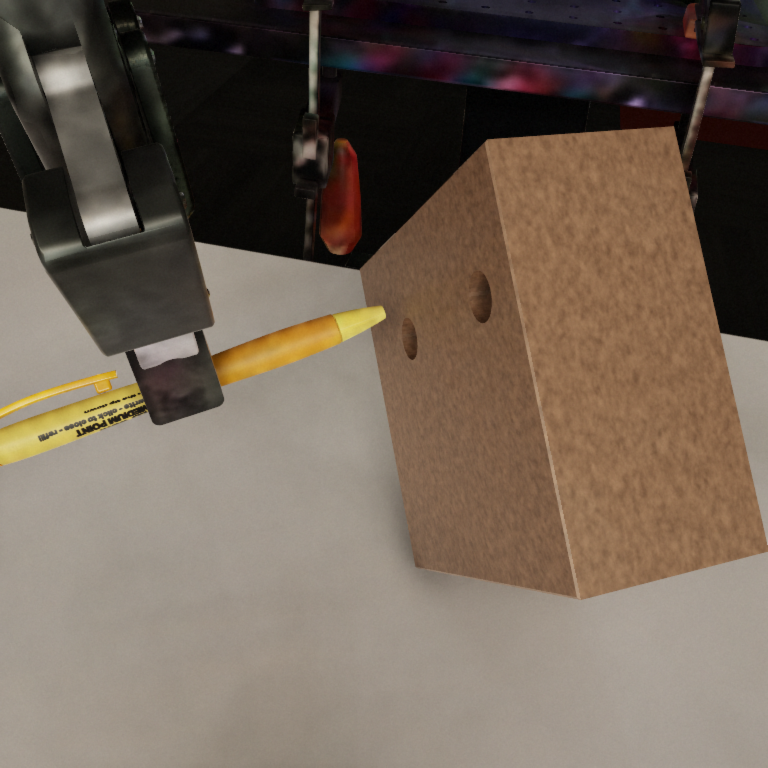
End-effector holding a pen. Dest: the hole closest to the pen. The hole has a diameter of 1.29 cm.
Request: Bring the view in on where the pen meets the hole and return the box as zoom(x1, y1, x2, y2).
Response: zoom(240, 240, 460, 460)
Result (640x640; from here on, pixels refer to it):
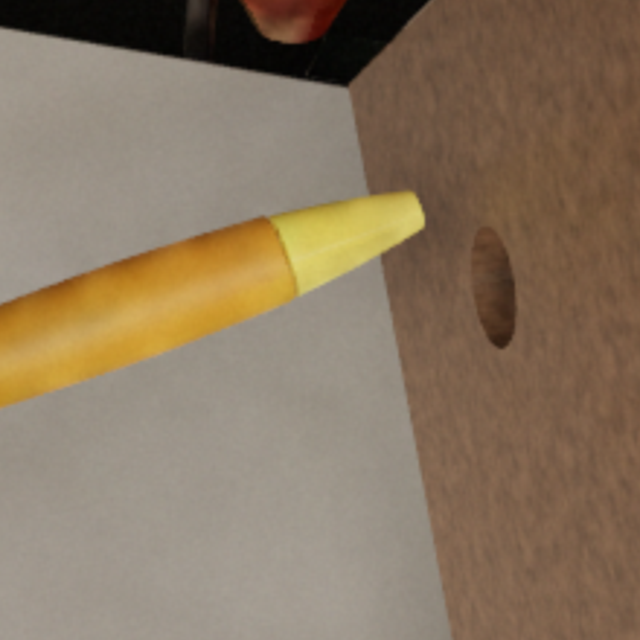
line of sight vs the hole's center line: 70 deg
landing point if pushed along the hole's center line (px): (462, 202)
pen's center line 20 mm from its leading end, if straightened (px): (236, 232)
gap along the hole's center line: 5.0 mm
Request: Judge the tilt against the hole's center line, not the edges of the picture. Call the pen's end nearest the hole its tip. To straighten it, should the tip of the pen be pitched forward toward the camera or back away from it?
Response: The tip should be pitched back away from the camera.
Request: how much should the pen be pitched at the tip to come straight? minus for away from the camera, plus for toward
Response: -8°
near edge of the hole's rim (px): (514, 285)
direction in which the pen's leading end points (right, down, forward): [0.93, -0.34, 0.16]
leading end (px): (418, 208)
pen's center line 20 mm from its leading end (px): (241, 271)
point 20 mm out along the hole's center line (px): (310, 313)
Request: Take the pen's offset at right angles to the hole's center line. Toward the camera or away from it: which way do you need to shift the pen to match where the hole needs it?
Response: Toward
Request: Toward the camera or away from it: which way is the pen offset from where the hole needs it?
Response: Away
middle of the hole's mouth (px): (493, 287)
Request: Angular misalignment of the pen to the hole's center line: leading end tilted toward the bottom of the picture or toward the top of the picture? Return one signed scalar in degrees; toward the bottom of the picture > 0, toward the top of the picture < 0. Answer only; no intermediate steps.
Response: -12
